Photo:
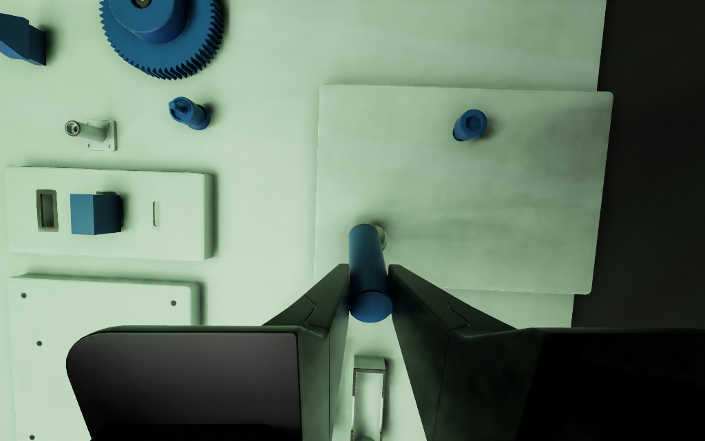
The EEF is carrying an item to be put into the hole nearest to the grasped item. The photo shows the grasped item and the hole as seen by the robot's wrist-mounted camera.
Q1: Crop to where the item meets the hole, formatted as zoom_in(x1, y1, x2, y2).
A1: zoom_in(290, 200, 430, 340)
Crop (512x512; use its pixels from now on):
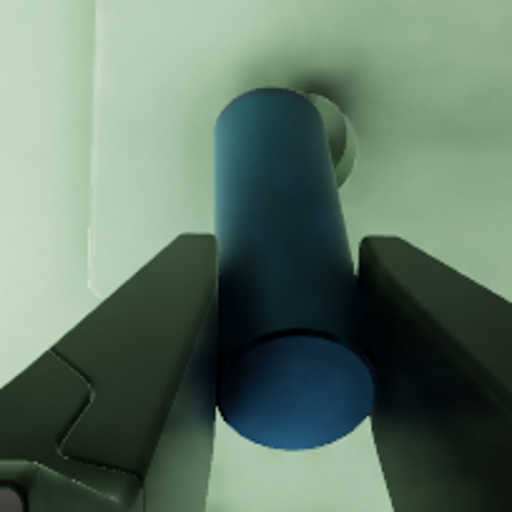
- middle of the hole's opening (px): (298, 148)
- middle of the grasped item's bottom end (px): (269, 135)
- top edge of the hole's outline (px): (299, 91)
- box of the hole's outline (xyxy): [242, 91, 355, 203]
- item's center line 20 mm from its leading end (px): (277, 217)
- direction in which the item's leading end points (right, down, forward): [-0.02, -0.45, 0.89]
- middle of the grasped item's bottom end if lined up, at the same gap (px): (300, 153)
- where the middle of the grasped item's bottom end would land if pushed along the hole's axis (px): (268, 130)

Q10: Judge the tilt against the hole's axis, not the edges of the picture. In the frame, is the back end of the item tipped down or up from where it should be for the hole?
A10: down

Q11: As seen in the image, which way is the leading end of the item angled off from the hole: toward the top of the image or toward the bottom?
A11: top

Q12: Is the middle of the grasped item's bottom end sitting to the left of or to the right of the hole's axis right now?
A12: left

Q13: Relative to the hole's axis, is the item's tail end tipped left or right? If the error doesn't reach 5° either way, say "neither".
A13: neither

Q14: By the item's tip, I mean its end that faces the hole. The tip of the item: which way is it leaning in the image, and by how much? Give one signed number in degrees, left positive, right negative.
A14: 2°

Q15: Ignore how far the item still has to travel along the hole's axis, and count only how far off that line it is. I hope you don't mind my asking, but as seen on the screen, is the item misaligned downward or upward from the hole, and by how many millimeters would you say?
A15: Upward, 2.6 mm

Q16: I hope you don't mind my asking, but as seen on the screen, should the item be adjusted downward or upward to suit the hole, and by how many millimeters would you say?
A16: Downward, 2.6 mm
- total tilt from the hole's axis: 23°
